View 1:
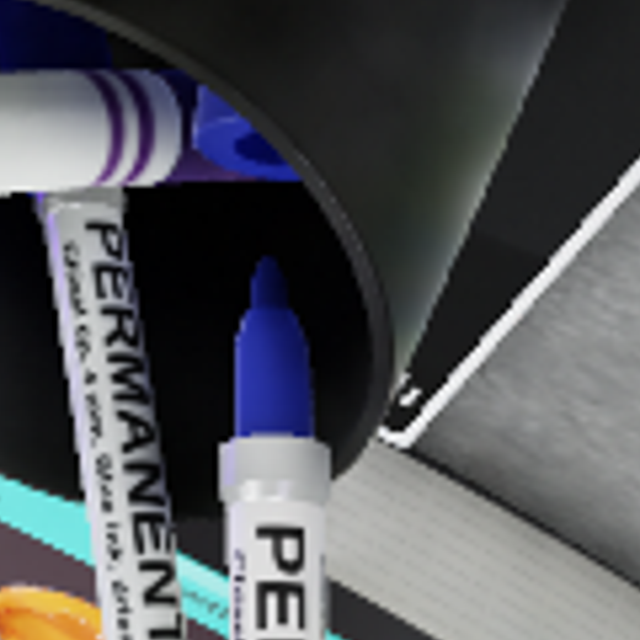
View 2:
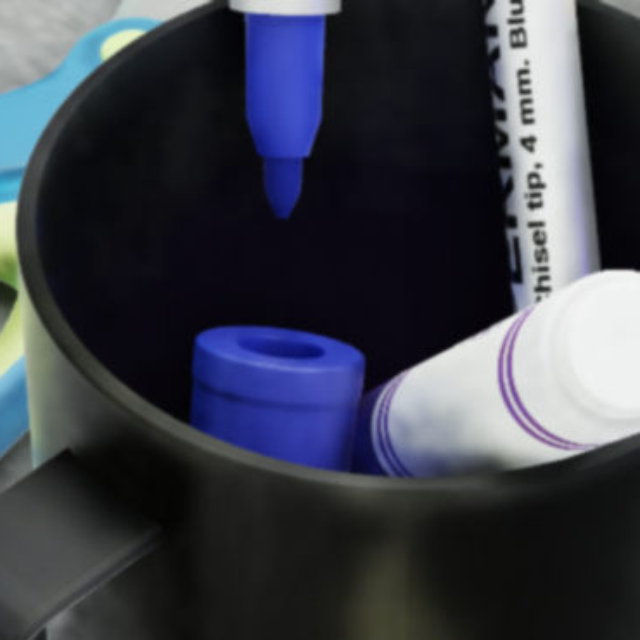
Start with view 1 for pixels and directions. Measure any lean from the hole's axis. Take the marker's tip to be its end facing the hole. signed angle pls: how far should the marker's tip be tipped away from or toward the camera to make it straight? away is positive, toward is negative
-1.9°
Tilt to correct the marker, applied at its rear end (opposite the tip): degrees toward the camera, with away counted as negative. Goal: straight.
-1.9°
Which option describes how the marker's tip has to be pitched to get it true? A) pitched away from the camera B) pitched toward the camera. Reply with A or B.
B
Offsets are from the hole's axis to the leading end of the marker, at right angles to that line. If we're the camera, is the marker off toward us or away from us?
toward us
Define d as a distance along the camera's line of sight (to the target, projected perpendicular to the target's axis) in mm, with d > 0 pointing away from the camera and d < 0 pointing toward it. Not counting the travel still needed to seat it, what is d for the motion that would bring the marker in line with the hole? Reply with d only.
2.4
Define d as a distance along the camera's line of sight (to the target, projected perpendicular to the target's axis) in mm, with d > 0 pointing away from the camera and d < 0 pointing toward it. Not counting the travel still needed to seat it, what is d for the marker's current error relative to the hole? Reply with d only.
-2.4
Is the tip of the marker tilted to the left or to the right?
The tip is tilted to the left.
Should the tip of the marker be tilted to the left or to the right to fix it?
The tip should be tilted to the right.
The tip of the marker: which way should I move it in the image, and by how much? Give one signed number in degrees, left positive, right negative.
-5.6°
